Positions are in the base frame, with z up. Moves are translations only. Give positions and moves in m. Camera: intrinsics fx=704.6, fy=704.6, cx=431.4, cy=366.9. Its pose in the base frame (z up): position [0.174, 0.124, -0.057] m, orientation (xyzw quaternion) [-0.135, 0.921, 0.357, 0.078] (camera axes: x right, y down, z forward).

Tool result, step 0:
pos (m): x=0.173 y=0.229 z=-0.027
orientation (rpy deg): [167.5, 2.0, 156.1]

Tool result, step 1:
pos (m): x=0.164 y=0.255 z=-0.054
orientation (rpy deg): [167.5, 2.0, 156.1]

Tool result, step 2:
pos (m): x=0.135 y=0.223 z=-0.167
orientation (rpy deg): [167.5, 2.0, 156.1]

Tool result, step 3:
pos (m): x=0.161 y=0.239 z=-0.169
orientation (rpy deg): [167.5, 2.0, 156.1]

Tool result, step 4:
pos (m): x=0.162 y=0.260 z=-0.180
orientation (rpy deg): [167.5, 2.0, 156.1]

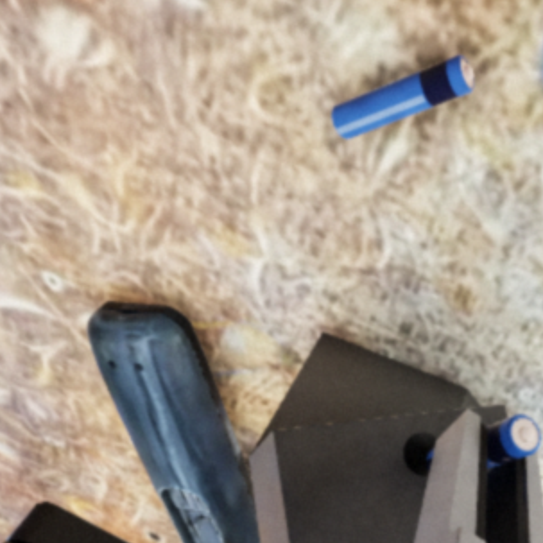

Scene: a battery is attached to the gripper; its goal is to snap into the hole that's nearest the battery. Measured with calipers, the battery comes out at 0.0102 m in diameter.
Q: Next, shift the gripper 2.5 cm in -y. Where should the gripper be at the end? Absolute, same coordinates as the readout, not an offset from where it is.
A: x=0.162 y=0.235 z=-0.180

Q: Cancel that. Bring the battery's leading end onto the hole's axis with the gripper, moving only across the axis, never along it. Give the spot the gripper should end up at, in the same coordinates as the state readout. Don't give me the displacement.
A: x=0.166 y=0.258 z=-0.182

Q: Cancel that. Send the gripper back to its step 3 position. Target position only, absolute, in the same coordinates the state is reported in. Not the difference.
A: x=0.161 y=0.239 z=-0.169
